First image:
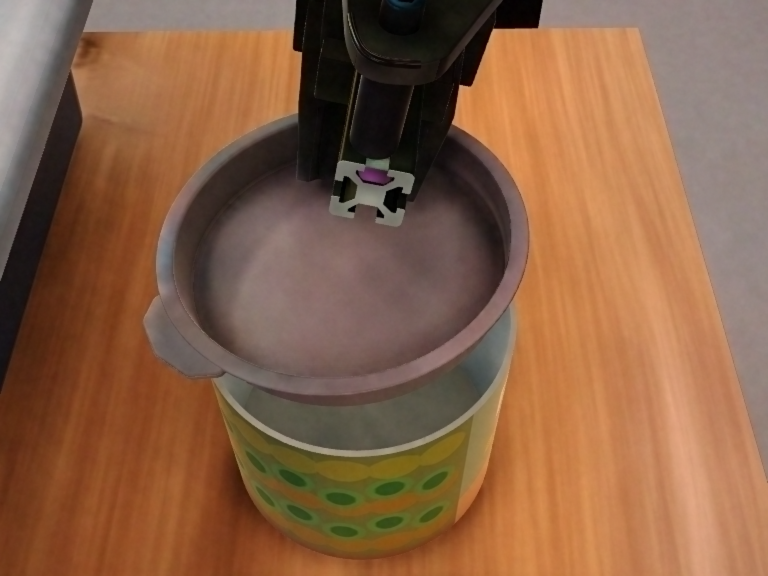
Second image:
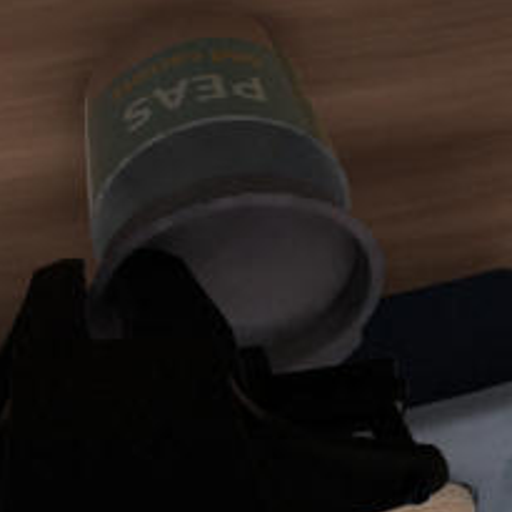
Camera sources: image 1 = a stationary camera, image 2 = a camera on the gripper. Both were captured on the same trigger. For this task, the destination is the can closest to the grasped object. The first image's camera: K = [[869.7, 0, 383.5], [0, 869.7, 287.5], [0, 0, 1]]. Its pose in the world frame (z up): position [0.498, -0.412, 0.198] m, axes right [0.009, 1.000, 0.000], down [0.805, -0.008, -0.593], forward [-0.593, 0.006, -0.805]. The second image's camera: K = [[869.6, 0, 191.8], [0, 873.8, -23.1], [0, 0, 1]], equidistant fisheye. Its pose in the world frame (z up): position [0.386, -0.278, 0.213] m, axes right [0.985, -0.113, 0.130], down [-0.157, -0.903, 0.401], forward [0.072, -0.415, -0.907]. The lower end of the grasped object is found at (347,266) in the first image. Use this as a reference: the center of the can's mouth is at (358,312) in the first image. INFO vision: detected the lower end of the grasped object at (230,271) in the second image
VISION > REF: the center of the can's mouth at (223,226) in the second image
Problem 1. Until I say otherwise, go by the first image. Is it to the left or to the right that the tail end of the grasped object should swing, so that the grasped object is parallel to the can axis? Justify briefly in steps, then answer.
Leading end at (347,266)
10 mm back along its center line: (341,232)
If it were straight, that would be at (345,232)
The difference has a component of 4.3 px to the left
At about 5.62 px/mm, that's 4.3 / 5.62 = 0.8 mm
Its tail end leans asin(0.8 / 10) = 5° that way, so its leading end points to the right
=> Right
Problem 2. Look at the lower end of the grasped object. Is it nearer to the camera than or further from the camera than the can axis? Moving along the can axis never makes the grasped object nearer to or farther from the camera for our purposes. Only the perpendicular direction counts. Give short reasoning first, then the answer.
The first image: leading end at (347,266), can at (358,312)
The second image: leading end at (230,271), can at (223,226)
Let g be the gap along the axis, d the offset away from the first image's camera, and s the offset to the right in the first image
s ≈ -1.7 mm
In the first image it looks 8.6 mm out along the axis: 0.57 g + 0.82 d + 0.01 s = 8.6
In the second image it looks -0.9 mm across the axis (right is positive): -1.0 d + 0.04 s = -0.9
Solving: g = 13.9 mm, d = 0.8 mm
=> Further
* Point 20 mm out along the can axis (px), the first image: (356,249)
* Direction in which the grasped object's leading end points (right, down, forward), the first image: [0.08, 0.59, 0.80]
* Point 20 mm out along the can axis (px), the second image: (237,283)
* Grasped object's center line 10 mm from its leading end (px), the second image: (238,303)
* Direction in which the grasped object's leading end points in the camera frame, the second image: [-0.14, -0.47, 0.87]
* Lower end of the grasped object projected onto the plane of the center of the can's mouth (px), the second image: (220,232)
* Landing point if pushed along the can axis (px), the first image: (349,309)
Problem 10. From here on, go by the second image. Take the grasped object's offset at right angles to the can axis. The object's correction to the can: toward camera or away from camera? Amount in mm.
Toward camera, 1.7 mm.
